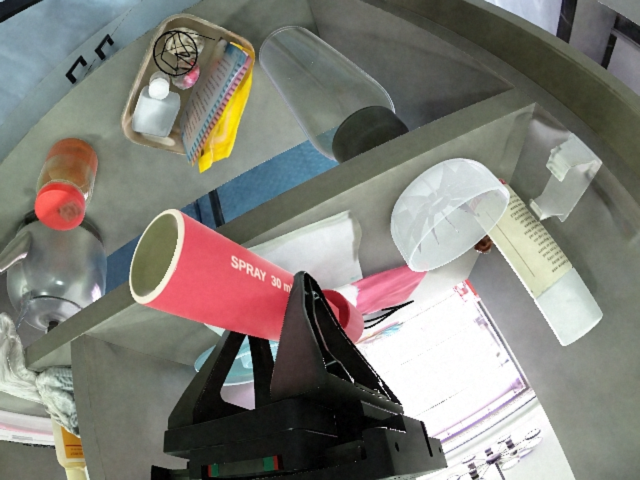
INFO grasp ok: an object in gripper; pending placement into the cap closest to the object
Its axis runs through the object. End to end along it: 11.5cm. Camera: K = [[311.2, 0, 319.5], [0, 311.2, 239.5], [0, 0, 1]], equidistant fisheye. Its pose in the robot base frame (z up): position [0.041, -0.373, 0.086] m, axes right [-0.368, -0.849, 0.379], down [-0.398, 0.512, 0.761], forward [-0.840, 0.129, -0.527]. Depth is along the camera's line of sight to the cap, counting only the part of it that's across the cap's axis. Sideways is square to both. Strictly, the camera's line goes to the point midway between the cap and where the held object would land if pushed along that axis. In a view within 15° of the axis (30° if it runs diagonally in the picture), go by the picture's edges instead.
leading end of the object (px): (319, 320)
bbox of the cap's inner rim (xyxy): [300, 290, 348, 340]
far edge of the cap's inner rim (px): (304, 304)
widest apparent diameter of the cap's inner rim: 51 px
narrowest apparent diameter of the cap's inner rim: 46 px
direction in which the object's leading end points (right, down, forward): [0.50, 0.39, 0.77]
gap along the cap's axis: 3.0 mm
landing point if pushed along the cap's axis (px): (321, 321)
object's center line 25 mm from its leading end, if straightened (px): (302, 311)
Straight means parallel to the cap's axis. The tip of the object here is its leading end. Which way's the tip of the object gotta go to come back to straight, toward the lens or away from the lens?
Away
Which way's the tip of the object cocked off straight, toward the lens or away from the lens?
Toward
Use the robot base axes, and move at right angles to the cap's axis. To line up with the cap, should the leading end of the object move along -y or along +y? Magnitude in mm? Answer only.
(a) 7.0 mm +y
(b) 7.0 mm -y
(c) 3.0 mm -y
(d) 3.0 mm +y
c
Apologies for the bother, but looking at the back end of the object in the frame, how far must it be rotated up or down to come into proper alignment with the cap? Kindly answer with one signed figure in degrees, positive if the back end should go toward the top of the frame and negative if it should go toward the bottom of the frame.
+5°
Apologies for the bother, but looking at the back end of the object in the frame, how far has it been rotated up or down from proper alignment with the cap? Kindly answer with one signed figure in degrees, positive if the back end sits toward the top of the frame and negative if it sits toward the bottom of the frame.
-5°
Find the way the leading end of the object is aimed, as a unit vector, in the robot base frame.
[-0.99, -0.13, 0.08]
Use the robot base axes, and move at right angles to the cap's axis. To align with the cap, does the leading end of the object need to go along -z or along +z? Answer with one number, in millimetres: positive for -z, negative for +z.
3.2
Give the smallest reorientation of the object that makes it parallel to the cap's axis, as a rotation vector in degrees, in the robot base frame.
[0, -2, -8]
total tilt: 8°
